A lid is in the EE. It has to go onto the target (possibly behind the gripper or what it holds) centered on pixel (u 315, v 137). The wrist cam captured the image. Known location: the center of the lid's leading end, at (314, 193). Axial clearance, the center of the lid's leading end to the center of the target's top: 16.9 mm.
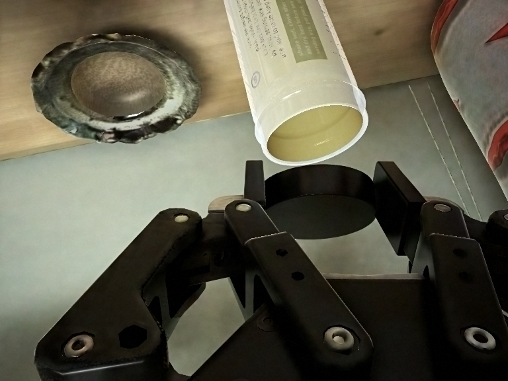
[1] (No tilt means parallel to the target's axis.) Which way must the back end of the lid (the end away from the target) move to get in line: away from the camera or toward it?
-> Away from the camera
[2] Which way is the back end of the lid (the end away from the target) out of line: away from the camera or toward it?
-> Toward it
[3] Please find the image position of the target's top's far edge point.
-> (321, 161)
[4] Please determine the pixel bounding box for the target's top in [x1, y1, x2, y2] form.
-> [262, 102, 369, 166]
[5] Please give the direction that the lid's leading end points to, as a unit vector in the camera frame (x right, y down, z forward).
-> [0.00, -0.89, 0.45]
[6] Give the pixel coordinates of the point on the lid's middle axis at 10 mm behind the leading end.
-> (316, 214)
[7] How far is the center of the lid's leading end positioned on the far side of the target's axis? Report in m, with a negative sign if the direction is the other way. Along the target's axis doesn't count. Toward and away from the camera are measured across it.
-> 0.0166
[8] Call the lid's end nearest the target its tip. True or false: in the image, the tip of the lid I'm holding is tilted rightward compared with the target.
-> True
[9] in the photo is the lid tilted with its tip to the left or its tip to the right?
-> right
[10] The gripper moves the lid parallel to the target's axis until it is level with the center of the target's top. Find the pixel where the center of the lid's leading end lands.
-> (304, 160)
